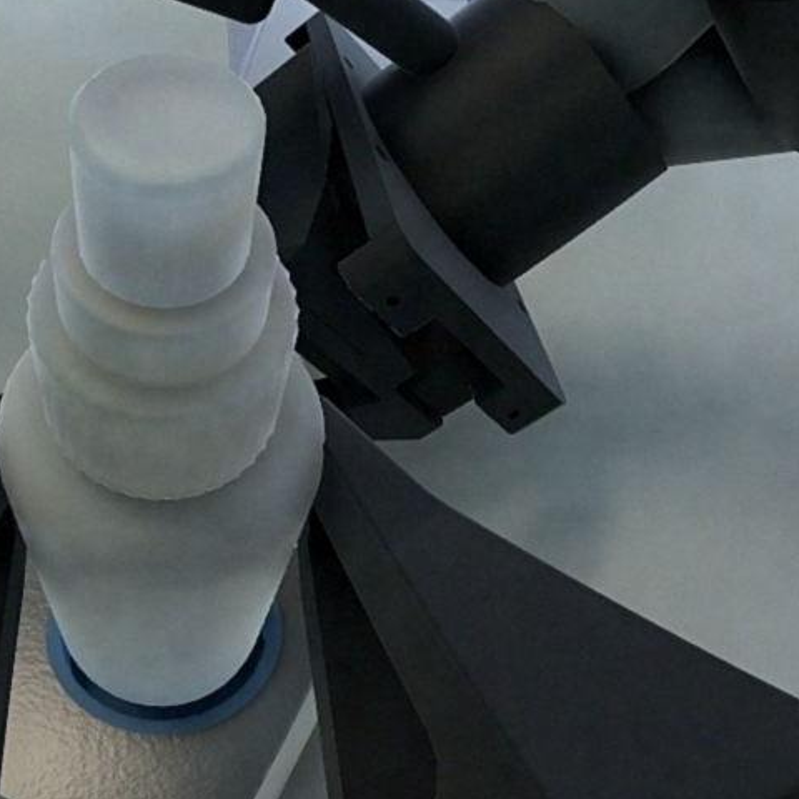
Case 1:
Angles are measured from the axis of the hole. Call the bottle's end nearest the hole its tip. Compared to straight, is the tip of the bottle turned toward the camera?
No

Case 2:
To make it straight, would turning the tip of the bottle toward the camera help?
Yes

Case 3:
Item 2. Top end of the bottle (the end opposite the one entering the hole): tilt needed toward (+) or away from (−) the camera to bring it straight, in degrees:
-14°

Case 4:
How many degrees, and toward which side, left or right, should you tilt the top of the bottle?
3 degrees, left
